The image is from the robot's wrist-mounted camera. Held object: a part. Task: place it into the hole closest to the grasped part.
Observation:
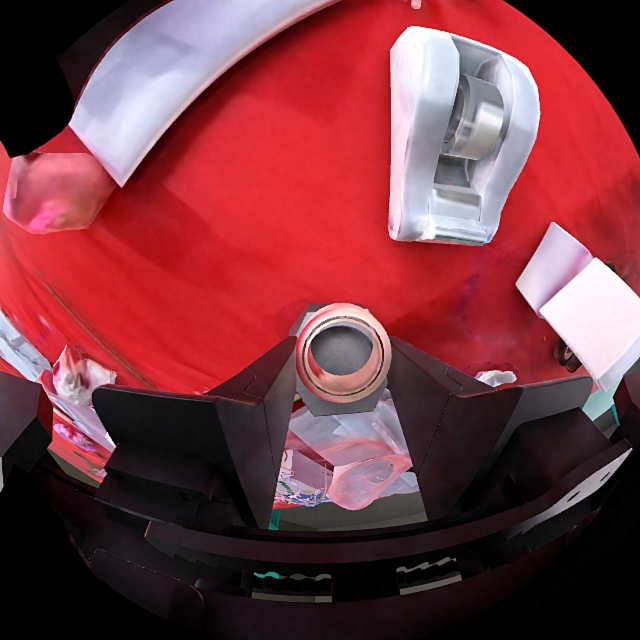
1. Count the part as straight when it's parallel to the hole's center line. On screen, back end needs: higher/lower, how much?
Higher, 13°

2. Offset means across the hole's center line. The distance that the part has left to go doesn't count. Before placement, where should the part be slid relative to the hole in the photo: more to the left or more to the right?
It should be slid more to the right.

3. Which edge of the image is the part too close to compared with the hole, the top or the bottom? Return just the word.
top

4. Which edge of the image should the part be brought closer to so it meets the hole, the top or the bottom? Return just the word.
bottom

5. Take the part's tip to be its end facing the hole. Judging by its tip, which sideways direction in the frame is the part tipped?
Right

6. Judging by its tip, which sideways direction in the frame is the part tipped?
Right
